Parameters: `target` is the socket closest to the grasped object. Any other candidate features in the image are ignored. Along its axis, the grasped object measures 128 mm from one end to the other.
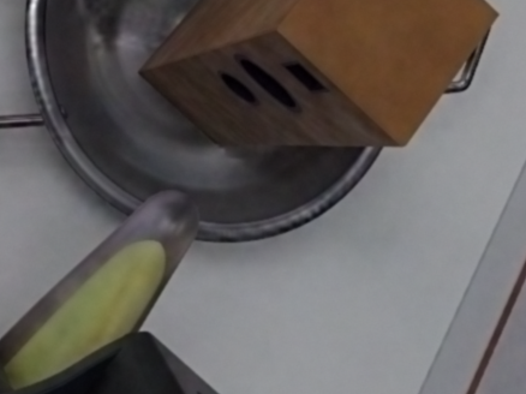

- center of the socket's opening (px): (268, 83)
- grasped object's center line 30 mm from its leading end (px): (71, 333)
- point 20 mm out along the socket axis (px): (202, 166)
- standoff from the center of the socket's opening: 25.9 mm
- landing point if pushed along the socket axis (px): (278, 85)
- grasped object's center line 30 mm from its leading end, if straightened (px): (77, 339)

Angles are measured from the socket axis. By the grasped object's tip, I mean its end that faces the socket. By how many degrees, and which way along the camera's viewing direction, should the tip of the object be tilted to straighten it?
4° away from the camera

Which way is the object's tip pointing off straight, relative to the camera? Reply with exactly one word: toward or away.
toward

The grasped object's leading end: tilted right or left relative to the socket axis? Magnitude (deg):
right, 3°

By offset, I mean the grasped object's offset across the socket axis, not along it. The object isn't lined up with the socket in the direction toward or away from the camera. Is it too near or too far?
Too near

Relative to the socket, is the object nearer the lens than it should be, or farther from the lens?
Nearer
